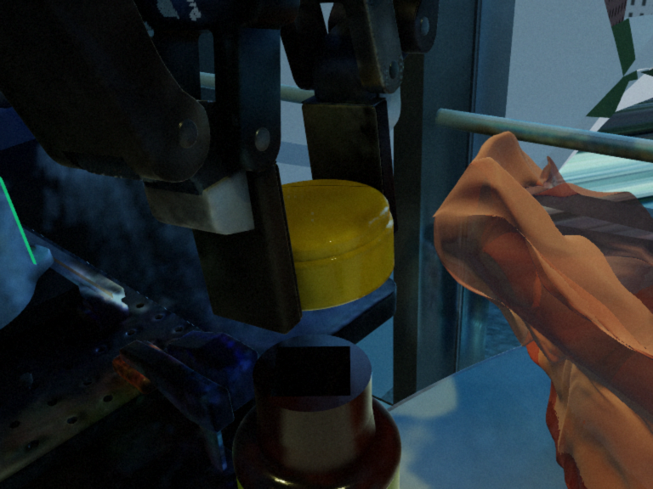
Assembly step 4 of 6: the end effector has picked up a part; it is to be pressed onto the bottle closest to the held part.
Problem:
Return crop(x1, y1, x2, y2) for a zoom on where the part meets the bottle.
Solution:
crop(200, 150, 530, 480)
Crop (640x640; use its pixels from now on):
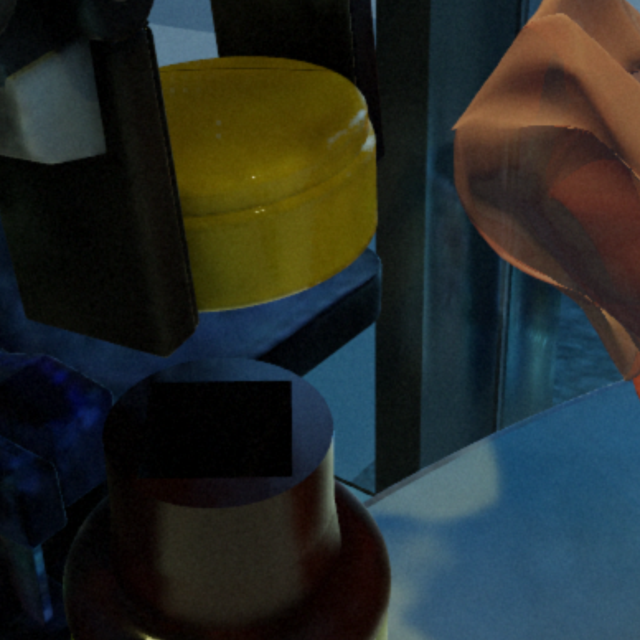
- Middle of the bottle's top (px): (218, 427)
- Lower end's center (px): (220, 227)
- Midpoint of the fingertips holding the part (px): (218, 242)
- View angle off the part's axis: 62 deg
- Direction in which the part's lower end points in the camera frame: [0.11, 0.89, 0.44]
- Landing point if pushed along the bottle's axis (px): (232, 436)
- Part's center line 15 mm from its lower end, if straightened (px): (214, 122)

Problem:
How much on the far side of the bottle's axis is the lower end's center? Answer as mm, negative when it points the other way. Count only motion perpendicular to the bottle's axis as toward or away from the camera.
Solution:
-2.1

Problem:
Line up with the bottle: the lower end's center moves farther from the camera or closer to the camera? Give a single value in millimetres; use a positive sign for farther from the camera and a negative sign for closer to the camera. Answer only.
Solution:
+2.1

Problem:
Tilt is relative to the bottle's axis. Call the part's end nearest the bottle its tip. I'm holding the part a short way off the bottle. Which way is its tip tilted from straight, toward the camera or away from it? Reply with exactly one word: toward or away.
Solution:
toward

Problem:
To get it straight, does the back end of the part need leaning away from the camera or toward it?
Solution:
Toward the camera

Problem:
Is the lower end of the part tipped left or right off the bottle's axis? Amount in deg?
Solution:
Right, 4 deg

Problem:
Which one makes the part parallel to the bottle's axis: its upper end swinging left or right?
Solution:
Right

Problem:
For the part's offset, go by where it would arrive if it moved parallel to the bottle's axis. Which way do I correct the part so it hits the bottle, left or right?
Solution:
left

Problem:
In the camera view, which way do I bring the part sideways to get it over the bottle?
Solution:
To the left
